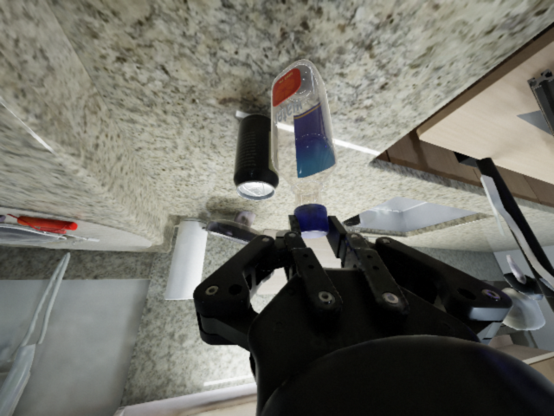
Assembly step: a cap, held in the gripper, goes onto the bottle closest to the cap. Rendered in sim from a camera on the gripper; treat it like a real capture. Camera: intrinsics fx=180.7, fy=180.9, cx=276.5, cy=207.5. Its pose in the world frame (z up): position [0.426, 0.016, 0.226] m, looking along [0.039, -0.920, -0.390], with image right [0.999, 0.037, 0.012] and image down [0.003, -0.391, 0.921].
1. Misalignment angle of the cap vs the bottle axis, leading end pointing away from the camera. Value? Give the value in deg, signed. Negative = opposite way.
+1.9
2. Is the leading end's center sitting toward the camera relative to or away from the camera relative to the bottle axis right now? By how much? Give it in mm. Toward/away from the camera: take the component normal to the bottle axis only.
Can't tell exactly from this view: somewhere between 6.0 mm toward and 4.0 mm away. A closer look or another angle would help.
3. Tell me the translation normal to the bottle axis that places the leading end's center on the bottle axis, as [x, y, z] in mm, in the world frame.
[-0.5, -0.7, 0.0]
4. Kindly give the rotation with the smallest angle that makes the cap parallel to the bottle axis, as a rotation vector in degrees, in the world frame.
[2, 0, 0]
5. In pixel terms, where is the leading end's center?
x=309, y=210
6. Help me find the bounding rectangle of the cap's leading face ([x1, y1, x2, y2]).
[293, 203, 326, 216]
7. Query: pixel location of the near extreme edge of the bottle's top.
x=308, y=201
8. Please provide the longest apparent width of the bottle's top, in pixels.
27 px
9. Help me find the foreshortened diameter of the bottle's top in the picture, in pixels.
10 px
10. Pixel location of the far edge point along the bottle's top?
x=309, y=211
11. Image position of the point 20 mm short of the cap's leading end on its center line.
x=311, y=231
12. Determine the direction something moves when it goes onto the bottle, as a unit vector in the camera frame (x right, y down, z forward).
[-0.01, -0.92, 0.39]
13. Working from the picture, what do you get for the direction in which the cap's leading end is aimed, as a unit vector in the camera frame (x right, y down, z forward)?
[-0.01, -0.91, 0.42]
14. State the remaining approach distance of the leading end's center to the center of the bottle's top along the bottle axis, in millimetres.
4.3 mm
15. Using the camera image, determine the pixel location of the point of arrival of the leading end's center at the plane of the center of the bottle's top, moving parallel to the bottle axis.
x=309, y=206
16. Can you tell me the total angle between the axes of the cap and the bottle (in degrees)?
1.9°
